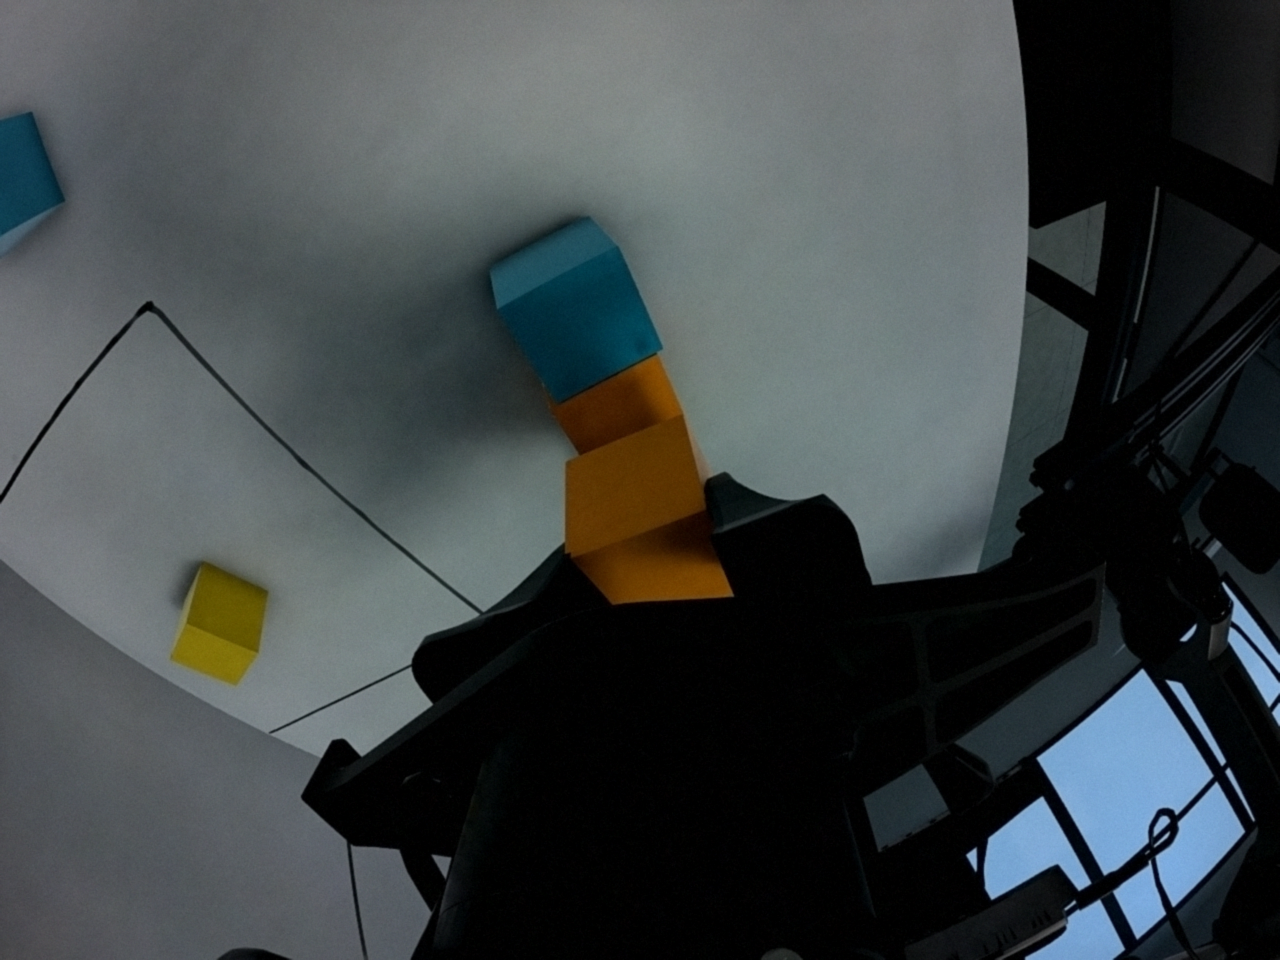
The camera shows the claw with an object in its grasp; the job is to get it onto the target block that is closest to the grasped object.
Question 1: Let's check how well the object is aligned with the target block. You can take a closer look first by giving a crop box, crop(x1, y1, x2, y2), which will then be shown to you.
crop(480, 300, 820, 640)
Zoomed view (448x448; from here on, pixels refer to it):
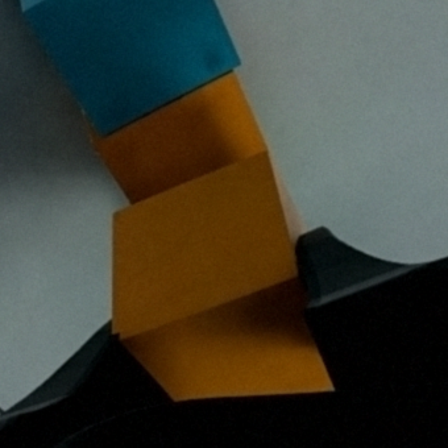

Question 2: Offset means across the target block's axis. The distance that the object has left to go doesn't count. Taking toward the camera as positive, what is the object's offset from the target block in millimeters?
-6 mm

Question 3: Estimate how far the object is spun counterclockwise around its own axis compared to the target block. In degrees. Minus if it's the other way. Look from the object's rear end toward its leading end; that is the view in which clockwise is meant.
+2

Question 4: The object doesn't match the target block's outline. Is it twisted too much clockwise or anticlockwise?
anticlockwise

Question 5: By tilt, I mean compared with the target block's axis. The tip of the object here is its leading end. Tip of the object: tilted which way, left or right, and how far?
11° to the right

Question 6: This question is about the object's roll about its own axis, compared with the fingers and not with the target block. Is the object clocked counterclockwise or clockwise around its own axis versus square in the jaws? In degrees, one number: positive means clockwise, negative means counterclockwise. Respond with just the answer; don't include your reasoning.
-2
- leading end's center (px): (221, 236)
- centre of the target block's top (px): (192, 162)
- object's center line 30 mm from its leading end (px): (235, 329)
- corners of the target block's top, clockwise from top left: (90, 144), (234, 69), (282, 179), (156, 244)
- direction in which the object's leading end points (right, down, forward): [-0.09, -0.68, 0.73]
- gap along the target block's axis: 24 mm
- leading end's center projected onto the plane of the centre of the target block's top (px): (195, 181)
